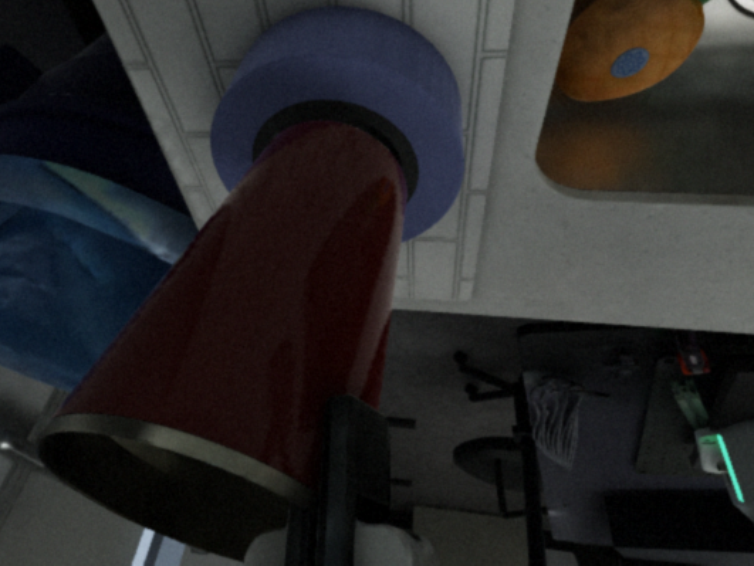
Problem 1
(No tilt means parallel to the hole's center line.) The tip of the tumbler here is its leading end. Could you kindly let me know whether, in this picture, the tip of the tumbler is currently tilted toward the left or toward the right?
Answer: The tip is tilted toward the right.
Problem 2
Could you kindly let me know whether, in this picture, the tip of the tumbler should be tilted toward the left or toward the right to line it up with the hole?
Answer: The tip should be tilted toward the left.
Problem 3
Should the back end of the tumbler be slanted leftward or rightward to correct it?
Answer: It should be slanted rightward.
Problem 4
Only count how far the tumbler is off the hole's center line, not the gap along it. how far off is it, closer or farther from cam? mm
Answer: closer, 20.7 mm
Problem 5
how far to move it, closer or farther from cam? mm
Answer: farther, 20.7 mm
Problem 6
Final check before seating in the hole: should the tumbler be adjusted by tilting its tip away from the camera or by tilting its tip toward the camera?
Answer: It should be adjusted by tilting its tip 4° toward the camera.
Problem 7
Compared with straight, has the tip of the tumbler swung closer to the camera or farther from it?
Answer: farther
